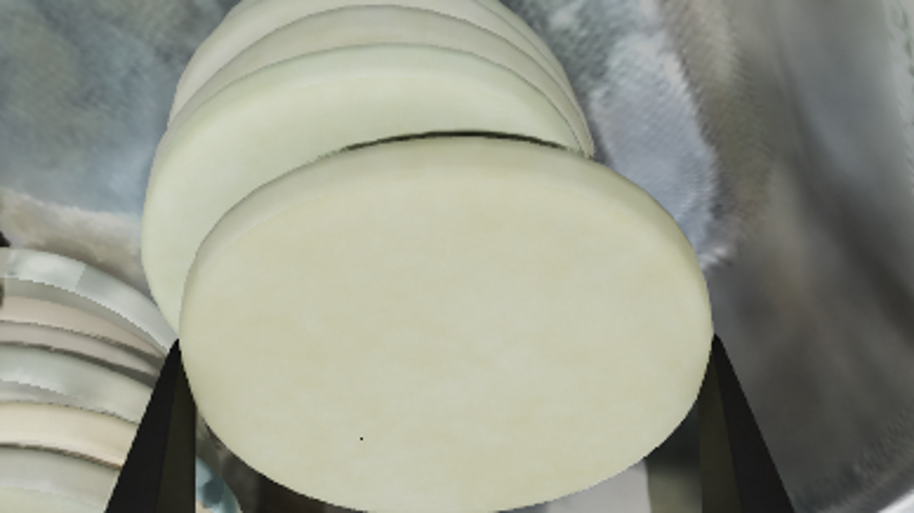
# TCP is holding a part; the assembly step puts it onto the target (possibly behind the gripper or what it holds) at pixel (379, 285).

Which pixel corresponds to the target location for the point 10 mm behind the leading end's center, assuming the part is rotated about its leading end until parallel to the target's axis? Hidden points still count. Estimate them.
(448, 387)
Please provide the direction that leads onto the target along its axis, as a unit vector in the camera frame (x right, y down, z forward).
[-0.02, -0.71, 0.70]
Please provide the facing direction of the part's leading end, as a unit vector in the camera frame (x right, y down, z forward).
[-0.03, -0.71, 0.70]
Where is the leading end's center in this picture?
(447, 337)
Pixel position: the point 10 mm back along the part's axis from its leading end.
(449, 387)
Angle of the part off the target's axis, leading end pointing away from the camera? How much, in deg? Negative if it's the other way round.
0
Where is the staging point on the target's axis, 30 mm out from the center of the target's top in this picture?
(367, 433)
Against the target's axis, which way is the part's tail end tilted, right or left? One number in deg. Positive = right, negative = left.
1
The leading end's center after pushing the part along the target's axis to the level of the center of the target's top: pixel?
(447, 287)
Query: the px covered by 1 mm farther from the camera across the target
4.7
